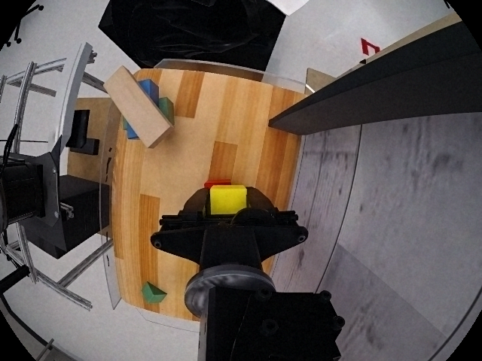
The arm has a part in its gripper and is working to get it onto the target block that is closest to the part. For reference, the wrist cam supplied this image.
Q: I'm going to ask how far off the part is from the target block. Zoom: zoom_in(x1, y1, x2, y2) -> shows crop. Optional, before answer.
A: zoom_in(160, 130, 260, 230)
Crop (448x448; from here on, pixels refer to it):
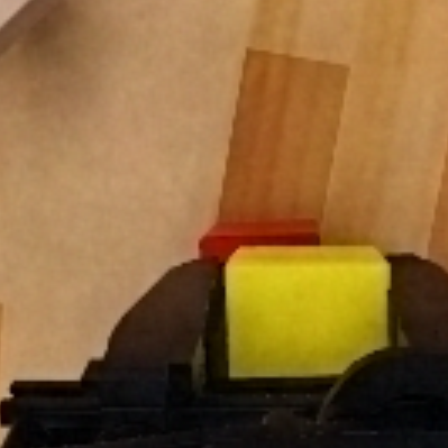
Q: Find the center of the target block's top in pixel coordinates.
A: [261, 294]
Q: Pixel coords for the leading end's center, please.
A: [306, 314]
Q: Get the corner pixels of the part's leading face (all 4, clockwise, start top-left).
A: [236, 246], [376, 246], [375, 379], [238, 380]
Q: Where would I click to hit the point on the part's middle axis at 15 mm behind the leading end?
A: [307, 327]
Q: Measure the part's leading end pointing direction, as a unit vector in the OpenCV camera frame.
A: [-0.08, -0.07, 0.99]
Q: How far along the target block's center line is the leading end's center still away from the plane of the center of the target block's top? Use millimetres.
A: Hard to tell when looking along the axis: probably 7 to 29 mm. A look from the side would settle it.
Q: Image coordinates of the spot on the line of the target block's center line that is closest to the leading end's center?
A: [255, 320]
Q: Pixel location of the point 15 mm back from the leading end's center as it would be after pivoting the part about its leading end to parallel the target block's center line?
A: [306, 332]
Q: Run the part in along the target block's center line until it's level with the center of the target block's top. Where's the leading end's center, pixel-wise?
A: [306, 289]
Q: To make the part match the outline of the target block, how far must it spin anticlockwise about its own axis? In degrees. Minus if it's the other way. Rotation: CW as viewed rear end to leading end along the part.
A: 2
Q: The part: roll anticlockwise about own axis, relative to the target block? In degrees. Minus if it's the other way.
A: -2
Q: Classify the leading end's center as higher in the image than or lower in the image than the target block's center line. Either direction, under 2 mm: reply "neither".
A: neither
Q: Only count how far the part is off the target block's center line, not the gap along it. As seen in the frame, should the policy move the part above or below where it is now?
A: Below
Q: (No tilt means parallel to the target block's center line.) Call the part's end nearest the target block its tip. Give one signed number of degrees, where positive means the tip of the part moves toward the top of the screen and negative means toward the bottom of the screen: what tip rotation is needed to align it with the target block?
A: 4
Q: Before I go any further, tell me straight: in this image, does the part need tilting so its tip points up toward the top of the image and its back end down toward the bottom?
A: Yes
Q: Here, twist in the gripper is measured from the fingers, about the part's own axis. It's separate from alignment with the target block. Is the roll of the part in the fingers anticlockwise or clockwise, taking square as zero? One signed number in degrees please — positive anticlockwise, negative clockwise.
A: -2
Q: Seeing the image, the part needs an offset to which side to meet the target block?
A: The left
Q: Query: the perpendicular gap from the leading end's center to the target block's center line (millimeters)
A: 11
